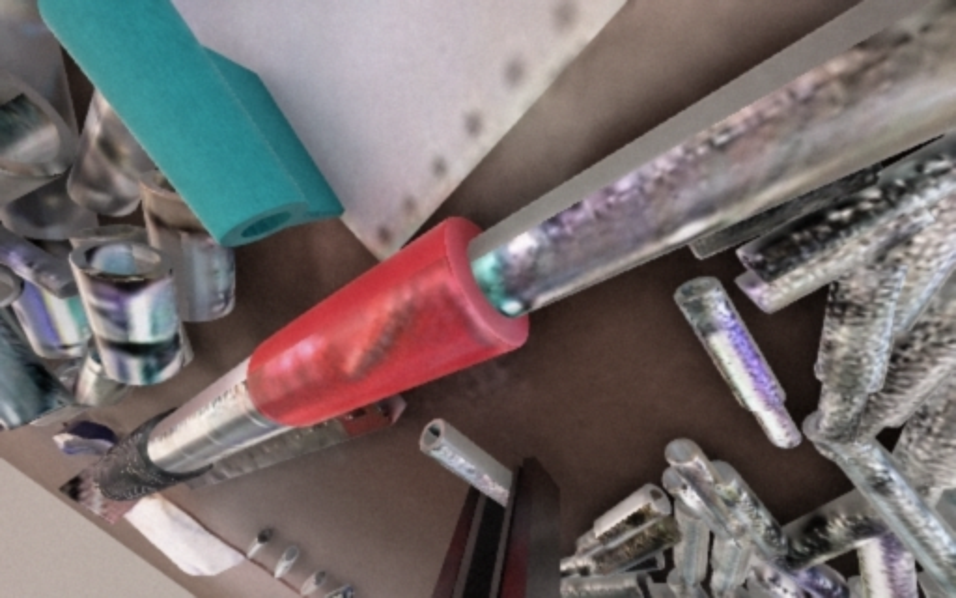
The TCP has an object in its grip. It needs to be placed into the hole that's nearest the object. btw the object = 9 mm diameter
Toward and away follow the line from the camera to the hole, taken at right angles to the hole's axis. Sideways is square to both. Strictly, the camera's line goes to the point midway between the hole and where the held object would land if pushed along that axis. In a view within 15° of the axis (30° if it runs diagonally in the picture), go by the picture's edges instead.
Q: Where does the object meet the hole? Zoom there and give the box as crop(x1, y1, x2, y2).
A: crop(30, 108, 520, 598)
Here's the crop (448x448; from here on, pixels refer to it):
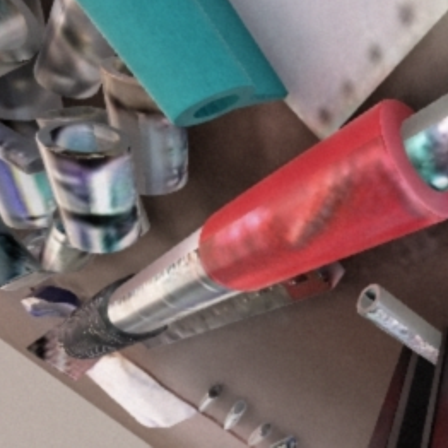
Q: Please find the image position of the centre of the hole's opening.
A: (217,106)
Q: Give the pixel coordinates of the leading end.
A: (368,298)
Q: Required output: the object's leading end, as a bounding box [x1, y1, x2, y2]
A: [355, 283, 380, 314]
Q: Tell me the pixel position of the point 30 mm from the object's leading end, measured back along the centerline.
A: (428,341)
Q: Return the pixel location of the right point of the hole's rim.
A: (240,95)
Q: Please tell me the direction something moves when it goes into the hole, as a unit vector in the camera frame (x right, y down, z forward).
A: [-0.49, -0.84, -0.23]
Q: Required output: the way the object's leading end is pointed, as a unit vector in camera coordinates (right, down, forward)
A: [-0.59, -0.67, -0.46]
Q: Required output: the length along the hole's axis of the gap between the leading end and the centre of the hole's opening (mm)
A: 60.0 mm
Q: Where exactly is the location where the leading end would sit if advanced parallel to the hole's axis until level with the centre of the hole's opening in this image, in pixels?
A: (228,103)
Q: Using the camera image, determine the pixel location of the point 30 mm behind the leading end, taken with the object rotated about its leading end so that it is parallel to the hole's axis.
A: (420,371)
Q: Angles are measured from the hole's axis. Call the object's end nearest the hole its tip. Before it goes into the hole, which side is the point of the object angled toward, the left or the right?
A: It's angled toward the left.
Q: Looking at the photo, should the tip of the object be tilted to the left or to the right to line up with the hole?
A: To the right.
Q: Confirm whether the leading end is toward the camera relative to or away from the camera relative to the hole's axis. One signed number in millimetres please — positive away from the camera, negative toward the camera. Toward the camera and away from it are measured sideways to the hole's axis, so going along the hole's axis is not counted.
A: 1.9
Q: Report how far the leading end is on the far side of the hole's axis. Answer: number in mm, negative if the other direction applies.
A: 1.9
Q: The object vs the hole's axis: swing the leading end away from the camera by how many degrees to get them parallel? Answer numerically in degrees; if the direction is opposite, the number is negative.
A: 10
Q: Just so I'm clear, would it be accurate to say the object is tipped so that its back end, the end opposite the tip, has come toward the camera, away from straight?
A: No
